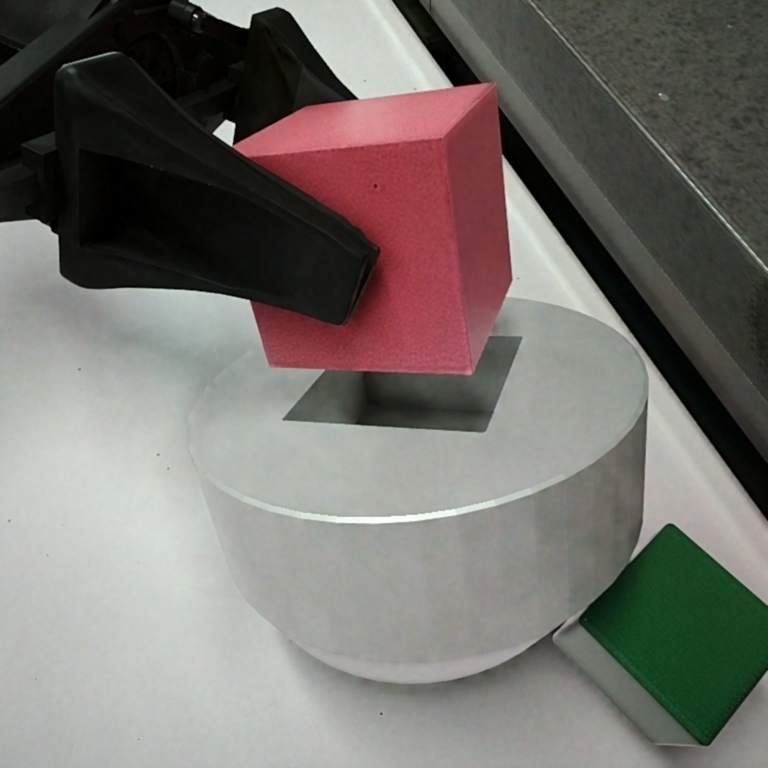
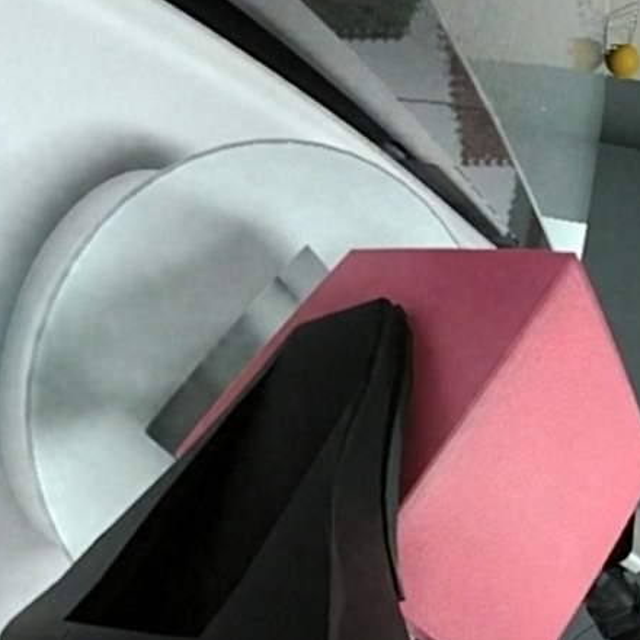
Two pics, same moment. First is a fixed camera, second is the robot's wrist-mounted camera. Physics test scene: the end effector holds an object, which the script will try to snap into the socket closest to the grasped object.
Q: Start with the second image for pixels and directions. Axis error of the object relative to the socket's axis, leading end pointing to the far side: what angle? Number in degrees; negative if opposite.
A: -4
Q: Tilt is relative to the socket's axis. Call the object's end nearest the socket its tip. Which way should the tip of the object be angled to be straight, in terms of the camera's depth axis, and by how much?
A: Away from the camera, 4°
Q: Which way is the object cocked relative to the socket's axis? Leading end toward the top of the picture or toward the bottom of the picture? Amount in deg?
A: up, 1°
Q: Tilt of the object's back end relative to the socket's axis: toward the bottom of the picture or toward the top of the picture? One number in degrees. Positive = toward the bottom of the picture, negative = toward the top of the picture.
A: 1
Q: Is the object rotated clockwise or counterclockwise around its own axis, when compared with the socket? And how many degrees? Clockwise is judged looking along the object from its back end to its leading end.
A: 0°
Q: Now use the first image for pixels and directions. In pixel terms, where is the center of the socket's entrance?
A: [409, 375]
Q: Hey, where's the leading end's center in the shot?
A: [398, 321]
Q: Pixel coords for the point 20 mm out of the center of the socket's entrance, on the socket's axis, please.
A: [401, 317]
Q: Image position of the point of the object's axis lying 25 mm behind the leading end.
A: [385, 244]
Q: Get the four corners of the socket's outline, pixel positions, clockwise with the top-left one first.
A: [355, 334], [523, 336], [485, 433], [280, 420]
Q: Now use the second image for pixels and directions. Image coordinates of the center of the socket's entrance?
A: [305, 411]
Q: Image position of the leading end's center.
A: [343, 427]
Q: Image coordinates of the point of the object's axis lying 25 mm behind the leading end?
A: [414, 452]
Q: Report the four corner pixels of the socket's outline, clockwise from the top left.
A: [306, 243], [433, 397], [308, 565], [142, 431]
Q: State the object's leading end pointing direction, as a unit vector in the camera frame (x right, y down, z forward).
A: [-0.63, -0.22, 0.75]
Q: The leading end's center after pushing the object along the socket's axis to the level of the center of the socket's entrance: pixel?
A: [304, 415]
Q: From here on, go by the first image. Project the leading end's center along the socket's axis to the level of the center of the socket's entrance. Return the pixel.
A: [406, 376]
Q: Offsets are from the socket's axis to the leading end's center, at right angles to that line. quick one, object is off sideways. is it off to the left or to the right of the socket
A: to the left
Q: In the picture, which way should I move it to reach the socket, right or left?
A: right
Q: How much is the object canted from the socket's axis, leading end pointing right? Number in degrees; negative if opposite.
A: 1
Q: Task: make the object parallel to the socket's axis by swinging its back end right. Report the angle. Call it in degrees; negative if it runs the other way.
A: 1
